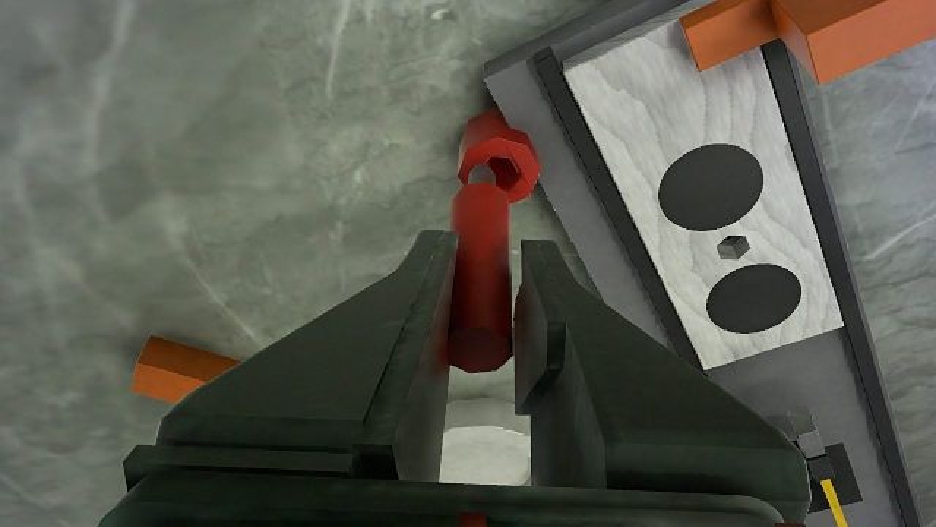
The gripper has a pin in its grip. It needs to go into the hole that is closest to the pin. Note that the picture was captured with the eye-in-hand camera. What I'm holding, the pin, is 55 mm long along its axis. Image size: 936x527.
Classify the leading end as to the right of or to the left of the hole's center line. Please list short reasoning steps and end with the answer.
Leading end at (482,169), hole at (498,173)
Gap along the axis ≈ 1.2 mm
Pushed straight in, it lands at (482,167)
Its miss has a component of 16.5 px to the left
Scale that way ≈ 4.33 px/mm
Offset = 16.5 / 4.33 = 3.8 mm
Final answer: left

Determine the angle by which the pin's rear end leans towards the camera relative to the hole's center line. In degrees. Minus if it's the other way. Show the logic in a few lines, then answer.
If it were straight, the pin would be seen about 31° from end-on
It's seen about 35° from end-on
Its rear end leans 35 - 31 = 4° further from the camera, so its leading end points nearer to the camera
Final answer: -4

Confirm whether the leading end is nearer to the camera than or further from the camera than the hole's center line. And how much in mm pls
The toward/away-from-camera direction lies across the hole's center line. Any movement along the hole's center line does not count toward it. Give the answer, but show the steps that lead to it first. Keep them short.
Leading end at (482,169), hole at (498,173)
Gap along the axis ≈ 1.2 mm
Pushed straight in, it lands at (482,167)
Its miss has a component of 6.6 px nearer to the camera
Scale that way ≈ 3.75 px/mm
Offset = 6.6 / 3.75 = 1.8 mm
Final answer: nearer, 1.8 mm

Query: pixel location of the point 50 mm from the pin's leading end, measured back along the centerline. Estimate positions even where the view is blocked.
(477,330)

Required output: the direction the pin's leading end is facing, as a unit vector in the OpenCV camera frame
[0.03, -0.67, 0.74]
